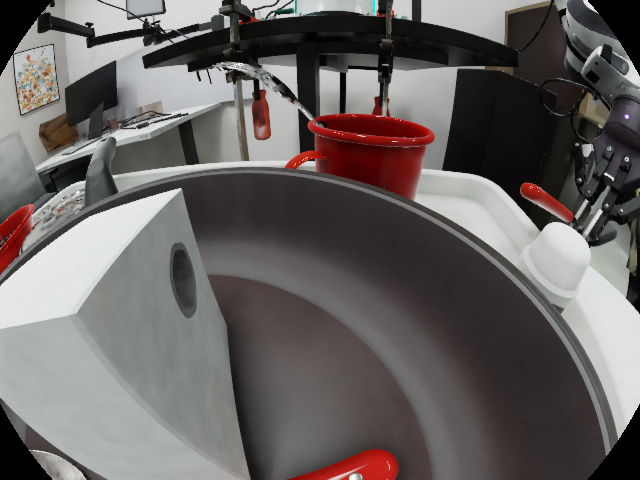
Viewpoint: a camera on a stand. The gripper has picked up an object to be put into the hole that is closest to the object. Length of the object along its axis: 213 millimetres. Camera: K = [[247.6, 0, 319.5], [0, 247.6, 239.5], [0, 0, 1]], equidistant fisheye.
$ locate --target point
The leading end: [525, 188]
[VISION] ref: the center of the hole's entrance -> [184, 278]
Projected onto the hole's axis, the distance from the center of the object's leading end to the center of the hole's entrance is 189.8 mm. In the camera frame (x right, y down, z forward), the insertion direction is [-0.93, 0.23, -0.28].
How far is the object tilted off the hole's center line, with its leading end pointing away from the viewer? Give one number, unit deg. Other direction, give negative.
2

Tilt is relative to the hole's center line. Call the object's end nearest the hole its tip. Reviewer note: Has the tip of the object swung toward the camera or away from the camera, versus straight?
The tip has swung 2° away from the camera.

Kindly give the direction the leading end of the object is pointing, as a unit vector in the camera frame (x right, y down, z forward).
[-0.96, -0.15, -0.22]

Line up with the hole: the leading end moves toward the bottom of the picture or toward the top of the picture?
down

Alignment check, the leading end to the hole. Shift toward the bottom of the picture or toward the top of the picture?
down

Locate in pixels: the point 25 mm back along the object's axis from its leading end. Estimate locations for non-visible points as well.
[540, 198]

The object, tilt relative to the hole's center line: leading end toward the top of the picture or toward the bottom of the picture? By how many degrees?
22 degrees up

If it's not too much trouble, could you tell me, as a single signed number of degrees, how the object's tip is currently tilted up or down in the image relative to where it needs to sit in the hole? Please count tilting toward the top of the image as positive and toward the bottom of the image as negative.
+22°

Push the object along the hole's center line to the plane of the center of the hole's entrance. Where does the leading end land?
[182, 270]

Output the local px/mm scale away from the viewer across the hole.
0.9

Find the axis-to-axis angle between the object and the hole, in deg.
22
